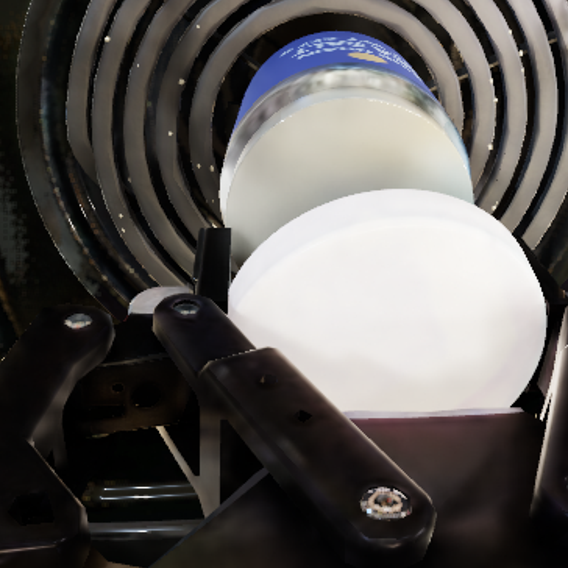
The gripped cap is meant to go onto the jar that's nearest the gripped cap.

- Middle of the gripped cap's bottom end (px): [380, 329]
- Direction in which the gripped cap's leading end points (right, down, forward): [-0.02, -0.43, 0.90]
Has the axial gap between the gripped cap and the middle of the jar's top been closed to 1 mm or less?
No
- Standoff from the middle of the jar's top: 25.8 mm
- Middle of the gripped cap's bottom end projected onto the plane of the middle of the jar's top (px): [368, 273]
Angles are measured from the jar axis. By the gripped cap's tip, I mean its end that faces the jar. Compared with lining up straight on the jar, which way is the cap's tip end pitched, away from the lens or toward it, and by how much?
Toward the lens, 8°
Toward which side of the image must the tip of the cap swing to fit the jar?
Right
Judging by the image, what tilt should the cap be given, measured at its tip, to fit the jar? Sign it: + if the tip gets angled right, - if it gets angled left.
2°
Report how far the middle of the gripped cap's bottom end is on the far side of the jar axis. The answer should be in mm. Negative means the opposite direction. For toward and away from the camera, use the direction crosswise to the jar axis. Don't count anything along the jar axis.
14.3
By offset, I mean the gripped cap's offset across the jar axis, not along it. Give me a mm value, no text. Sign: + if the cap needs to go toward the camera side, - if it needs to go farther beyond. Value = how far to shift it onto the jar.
14.3
